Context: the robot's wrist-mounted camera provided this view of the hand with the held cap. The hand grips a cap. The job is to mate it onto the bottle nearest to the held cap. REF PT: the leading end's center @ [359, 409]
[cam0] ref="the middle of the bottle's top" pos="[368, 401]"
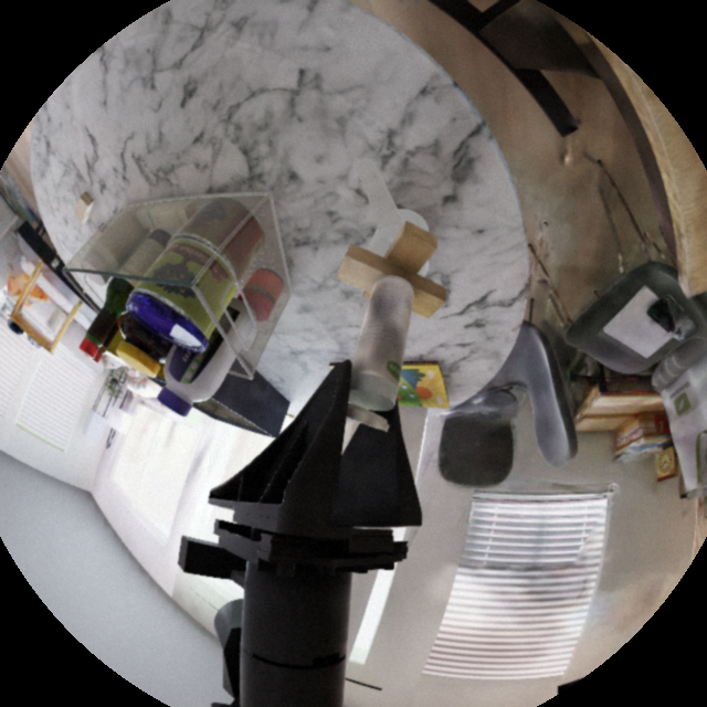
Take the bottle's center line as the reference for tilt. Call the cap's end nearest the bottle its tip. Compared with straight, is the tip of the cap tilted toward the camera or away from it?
The tip is tilted 11° toward the camera.

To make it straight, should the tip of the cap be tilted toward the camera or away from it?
The tip should be tilted 11° away from the camera.
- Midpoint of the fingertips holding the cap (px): [367, 379]
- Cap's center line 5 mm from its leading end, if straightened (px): [357, 418]

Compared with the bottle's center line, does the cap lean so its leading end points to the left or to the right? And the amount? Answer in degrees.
Right, 6°

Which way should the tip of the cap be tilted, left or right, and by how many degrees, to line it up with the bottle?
Left, 6 degrees
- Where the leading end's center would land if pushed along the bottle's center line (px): [362, 400]
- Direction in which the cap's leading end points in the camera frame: [0.35, -0.89, 0.29]
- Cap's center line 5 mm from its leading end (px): [356, 418]
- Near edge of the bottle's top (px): [371, 391]
